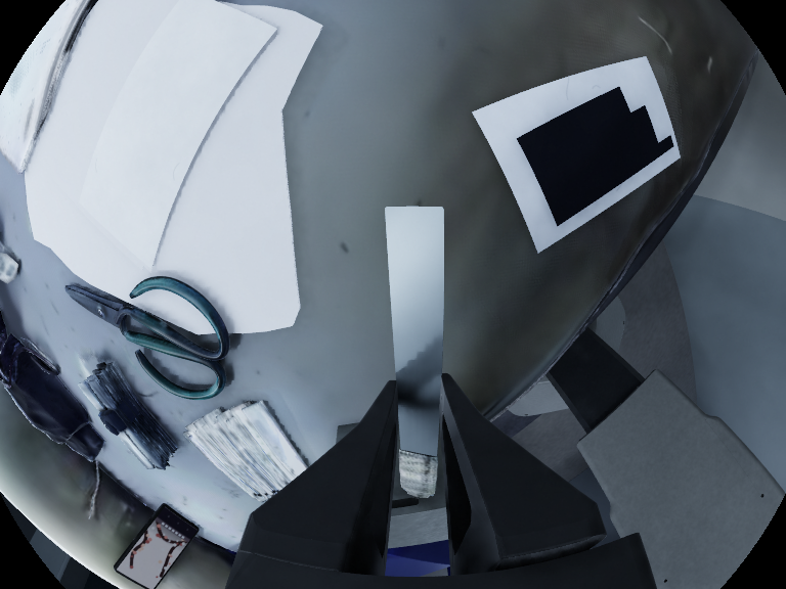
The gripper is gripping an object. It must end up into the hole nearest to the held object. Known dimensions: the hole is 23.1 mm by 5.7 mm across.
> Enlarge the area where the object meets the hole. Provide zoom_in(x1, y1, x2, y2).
zoom_in(350, 400, 480, 530)
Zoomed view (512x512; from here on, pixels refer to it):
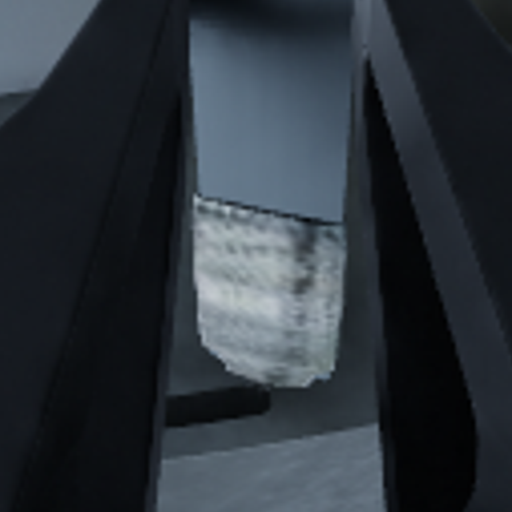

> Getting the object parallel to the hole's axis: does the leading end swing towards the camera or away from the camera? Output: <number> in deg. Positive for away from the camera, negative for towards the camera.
-3

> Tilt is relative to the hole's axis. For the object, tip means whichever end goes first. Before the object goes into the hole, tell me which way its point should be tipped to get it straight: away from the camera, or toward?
Toward

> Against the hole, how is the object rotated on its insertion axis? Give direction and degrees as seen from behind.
Clockwise 22°

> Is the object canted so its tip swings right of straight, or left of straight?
Left

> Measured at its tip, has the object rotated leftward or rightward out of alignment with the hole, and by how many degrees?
Leftward, 9°

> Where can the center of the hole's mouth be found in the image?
(192, 409)

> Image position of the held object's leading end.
(267, 377)

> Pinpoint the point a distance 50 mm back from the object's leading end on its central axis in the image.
(269, 176)

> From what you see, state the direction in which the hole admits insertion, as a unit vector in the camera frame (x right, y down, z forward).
[0.21, 0.90, 0.39]

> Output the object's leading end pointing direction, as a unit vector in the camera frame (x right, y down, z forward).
[0.05, 0.91, 0.40]

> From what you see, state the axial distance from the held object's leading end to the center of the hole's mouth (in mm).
3.1 mm

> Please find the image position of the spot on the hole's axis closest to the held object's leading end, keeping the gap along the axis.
(187, 400)

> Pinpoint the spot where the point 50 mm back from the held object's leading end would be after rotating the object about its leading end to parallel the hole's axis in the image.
(199, 179)

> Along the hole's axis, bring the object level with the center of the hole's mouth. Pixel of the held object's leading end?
(271, 387)
